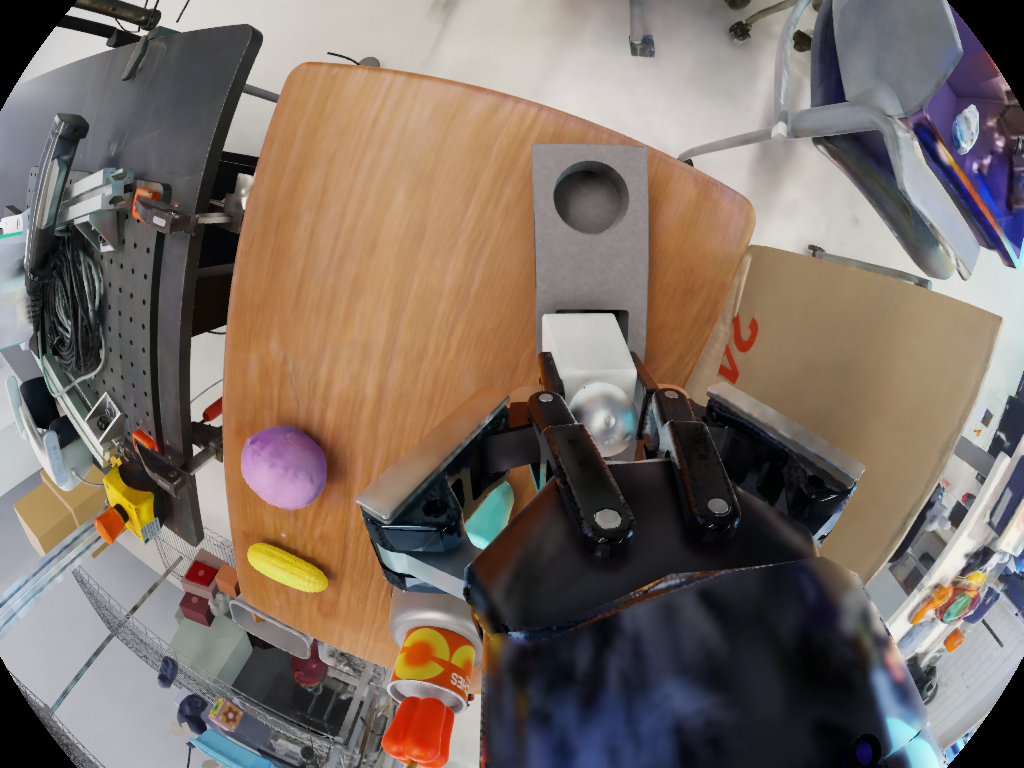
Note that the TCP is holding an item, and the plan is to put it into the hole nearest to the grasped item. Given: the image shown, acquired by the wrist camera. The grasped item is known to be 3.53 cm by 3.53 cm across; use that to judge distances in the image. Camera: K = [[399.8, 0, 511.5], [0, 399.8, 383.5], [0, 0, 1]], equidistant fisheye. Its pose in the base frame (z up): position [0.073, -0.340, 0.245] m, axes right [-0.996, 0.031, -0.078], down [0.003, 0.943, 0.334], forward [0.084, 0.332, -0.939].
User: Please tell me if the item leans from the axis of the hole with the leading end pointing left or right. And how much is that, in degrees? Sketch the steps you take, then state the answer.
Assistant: Leading end at [577, 346]
50 mm back along its center line: [594, 397]
If it were straight, that would be at [587, 378]
The difference has a component of 8.6 px right
At about 2.57 px/mm, that's 8.6 / 2.57 = 3.3 mm
Its back end leans asin(3.3 / 50) = 4° that way, so its leading end points left
Answer: 4° left
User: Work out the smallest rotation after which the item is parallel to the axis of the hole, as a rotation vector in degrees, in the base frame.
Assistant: [9, 4, 0]
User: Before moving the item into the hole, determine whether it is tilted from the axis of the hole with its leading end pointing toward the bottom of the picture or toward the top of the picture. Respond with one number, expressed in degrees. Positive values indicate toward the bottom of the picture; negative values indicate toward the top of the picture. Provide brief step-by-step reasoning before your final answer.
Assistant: Leading end at [577, 346]
50 mm back along its center line: [594, 397]
If it were straight, that would be at [587, 378]
The difference has a component of 19.0 px toward the bottom of the picture
At about 2.45 px/mm, that's 19.0 / 2.45 = 7.8 mm
Its back end leans asin(7.8 / 50) = 9° that way, so its leading end points toward the top of the picture
Answer: -9
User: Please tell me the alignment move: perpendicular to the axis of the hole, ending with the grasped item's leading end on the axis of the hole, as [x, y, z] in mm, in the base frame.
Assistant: [-7.7, 0.7, 0.0]
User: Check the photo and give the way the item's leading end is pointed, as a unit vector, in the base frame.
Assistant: [0.06, -0.16, -0.99]
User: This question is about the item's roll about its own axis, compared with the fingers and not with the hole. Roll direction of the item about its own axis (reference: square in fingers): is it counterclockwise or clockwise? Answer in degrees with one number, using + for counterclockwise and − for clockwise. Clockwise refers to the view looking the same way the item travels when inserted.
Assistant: 1
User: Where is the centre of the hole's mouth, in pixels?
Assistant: [591, 345]
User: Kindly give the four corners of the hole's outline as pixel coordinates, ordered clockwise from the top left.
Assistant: [555, 309], [628, 309], [625, 380], [555, 380]
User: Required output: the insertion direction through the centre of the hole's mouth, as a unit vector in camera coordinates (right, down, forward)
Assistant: [0.08, -0.33, 0.94]
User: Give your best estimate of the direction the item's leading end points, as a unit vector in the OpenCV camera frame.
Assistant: [0.01, -0.48, 0.88]
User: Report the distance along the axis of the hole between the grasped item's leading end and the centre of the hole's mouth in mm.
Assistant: 4.3 mm
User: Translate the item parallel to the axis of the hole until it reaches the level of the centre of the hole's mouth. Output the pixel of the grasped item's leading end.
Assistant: [576, 344]
